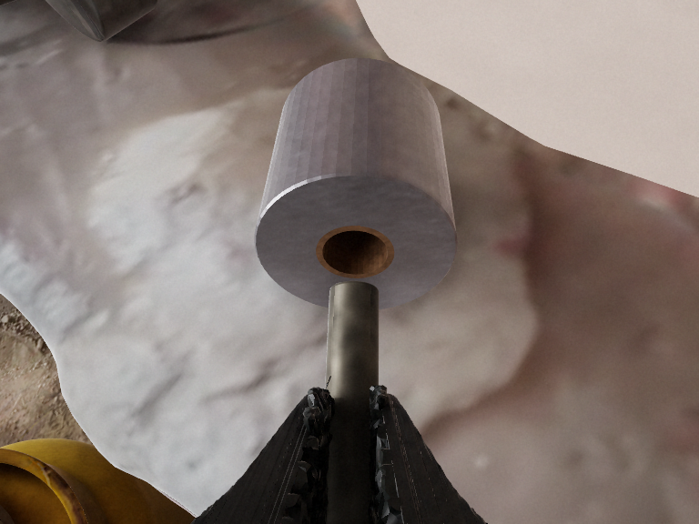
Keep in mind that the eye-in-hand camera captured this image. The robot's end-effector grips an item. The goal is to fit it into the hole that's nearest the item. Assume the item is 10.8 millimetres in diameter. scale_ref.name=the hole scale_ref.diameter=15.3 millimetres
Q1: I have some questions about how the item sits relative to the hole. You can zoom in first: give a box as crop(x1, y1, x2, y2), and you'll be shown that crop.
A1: crop(210, 180, 500, 470)
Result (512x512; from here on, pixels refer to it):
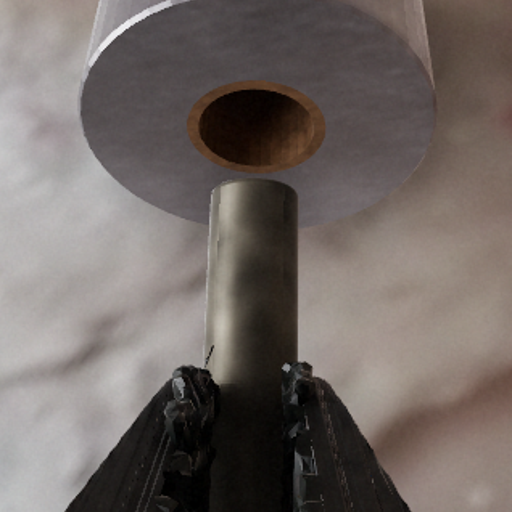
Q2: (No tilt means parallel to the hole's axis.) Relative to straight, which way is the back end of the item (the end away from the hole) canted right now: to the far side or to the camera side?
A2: Far side
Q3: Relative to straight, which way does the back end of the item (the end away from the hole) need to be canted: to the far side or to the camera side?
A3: Camera side
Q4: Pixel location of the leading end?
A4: (255, 191)
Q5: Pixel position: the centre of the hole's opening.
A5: (256, 129)
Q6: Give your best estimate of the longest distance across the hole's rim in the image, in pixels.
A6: 115 px
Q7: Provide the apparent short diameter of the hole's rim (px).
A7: 77 px
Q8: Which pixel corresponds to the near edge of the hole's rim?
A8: (257, 89)
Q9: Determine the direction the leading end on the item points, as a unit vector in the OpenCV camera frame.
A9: [0.03, -0.91, 0.41]
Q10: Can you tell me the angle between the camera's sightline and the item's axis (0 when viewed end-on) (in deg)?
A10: 69°
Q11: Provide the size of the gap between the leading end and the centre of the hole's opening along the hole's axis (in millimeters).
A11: 10.8 mm
